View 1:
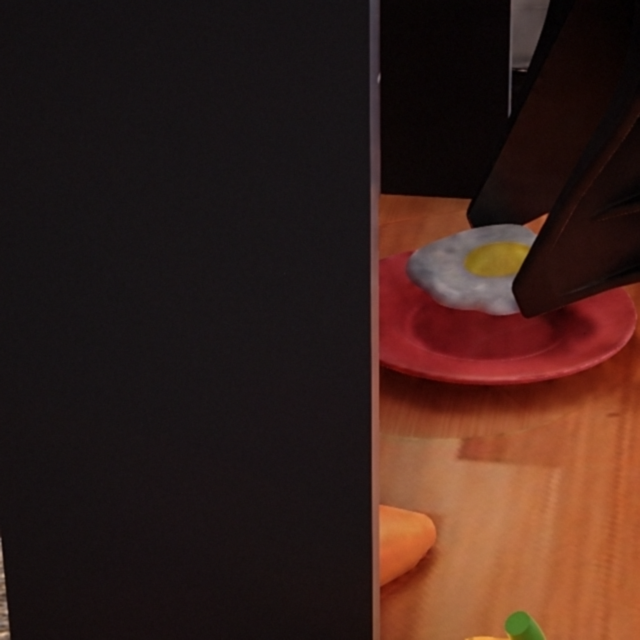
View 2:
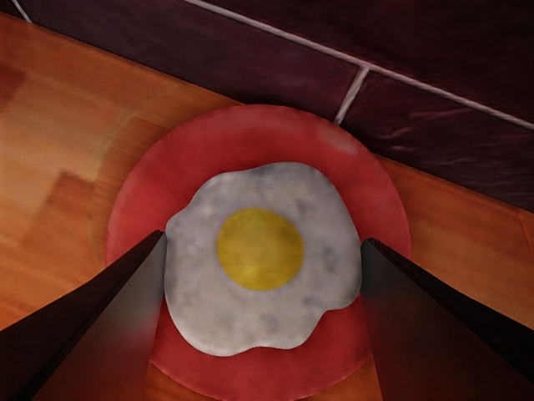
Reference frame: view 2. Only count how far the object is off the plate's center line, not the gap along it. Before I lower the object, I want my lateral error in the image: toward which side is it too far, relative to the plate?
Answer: The left.
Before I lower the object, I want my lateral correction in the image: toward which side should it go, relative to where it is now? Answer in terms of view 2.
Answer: The right.
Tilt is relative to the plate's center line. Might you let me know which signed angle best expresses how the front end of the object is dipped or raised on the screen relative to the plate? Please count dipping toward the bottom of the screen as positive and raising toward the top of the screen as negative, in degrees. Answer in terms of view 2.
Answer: +4°
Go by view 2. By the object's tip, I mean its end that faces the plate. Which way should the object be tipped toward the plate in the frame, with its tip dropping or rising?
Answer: rising
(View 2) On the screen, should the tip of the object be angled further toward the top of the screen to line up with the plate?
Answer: Yes
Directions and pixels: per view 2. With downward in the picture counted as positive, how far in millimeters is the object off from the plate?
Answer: +5 mm
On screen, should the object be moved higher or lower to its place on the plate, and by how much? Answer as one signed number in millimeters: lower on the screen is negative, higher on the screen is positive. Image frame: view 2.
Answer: +5 mm
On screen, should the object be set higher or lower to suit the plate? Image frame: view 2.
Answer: higher
